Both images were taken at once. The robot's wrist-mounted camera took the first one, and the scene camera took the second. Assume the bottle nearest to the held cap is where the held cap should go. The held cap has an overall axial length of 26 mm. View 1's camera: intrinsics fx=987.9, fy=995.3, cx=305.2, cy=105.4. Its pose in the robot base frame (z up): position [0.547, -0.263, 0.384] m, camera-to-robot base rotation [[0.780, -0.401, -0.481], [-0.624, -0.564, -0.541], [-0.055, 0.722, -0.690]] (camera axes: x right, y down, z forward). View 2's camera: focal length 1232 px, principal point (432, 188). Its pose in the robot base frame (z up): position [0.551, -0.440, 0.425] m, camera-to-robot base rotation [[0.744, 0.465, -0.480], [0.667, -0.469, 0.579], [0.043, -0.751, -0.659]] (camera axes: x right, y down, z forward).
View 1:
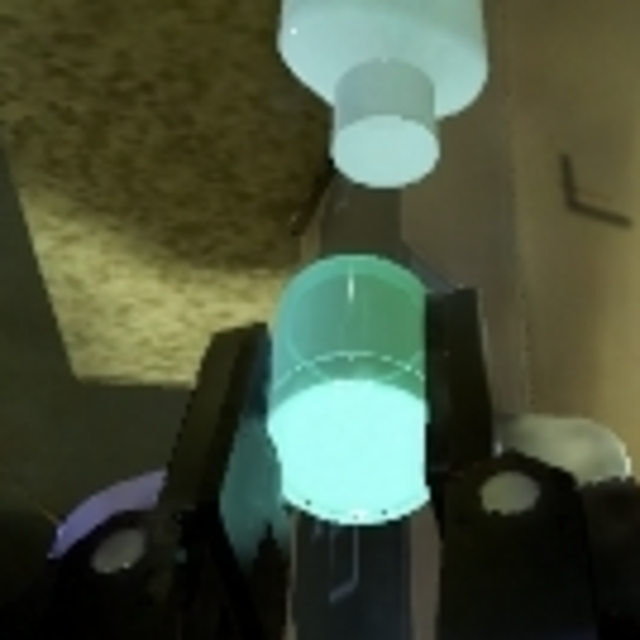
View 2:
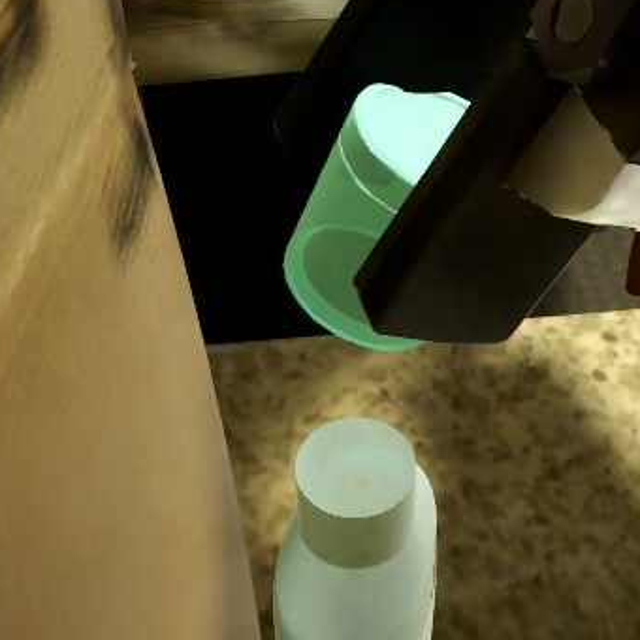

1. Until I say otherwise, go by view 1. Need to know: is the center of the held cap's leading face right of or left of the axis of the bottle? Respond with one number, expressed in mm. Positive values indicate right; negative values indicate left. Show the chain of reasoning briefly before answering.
Leading end at (356, 320), bottle at (384, 152)
Gap along the axis ≈ 32.7 mm
Pushed straight on, it lands at (360, 145)
Its miss has a component of 24.8 px left
Scale that way ≈ 6.1 px/mm
Offset = 24.8 / 6.1 = 4.1 mm
Answer: -4.1

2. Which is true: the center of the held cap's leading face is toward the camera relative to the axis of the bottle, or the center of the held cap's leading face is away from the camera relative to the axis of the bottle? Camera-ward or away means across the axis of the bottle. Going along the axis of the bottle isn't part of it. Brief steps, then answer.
View 1: leading end at (356, 320), bottle at (384, 152)
View 2: leading end at (364, 286), bottle at (356, 465)
Let g be the gap along the axis, d the offset away from view 1's camera, and s the offset to the right in view 1
s ≈ -4.1 mm
In view 1 it looks 23.5 mm out along the axis: 0.75 g + 0.66 d + 0.01 s = 23.5
In view 2 it looks 1.0 mm across the axis (right is positive): -0.99 d + 0.16 s = 1.0
Solving: g = 32.9 mm, d = -1.7 mm
Answer: toward

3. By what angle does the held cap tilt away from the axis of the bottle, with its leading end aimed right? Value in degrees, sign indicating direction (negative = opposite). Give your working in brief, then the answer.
Leading end at (356, 320)
20 mm back along its center line: (355, 422)
If it were straight, that would be at (353, 458)
The difference has a component of 2.3 px right
At about 8.01 px/mm, that's 2.3 / 8.01 = 0.3 mm
Its rear end leans asin(0.3 / 20) = 1° that way, so its leading end points left
Answer: -1

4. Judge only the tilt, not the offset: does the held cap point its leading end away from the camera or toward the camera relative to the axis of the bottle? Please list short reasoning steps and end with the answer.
If it were straight, the held cap would be seen about 58° from end-on
It's seen about 37° from end-on
Its rear end leans 58 - 37 = 21° toward the camera, so its leading end points away from the camera
Answer: away

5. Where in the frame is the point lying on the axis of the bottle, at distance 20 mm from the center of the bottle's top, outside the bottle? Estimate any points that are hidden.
(384, 253)

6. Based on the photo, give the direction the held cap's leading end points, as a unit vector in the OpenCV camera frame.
[0.05, -0.43, 0.90]

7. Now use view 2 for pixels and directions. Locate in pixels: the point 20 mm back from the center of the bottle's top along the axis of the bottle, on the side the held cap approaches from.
(356, 375)

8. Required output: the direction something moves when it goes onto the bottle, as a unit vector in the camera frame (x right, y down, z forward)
[-0.04, 0.75, 0.66]

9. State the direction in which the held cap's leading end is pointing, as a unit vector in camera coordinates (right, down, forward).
[-0.39, 0.73, 0.56]

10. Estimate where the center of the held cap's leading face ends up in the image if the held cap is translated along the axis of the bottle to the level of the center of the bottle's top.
(363, 441)
